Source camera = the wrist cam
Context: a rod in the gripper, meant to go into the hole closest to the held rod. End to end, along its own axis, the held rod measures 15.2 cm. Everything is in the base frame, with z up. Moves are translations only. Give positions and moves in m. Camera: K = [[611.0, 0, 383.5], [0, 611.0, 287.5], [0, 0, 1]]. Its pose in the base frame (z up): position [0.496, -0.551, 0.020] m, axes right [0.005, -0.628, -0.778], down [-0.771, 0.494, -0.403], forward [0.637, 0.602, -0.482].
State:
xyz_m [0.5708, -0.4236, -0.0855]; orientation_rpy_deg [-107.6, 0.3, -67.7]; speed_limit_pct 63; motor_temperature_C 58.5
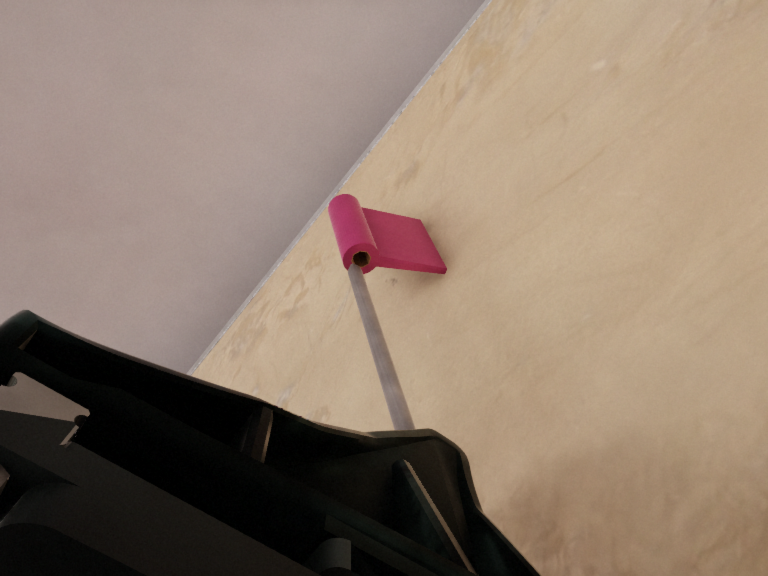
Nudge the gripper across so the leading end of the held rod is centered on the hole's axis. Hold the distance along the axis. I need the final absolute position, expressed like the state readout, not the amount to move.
[0.5719, -0.4266, -0.0889]
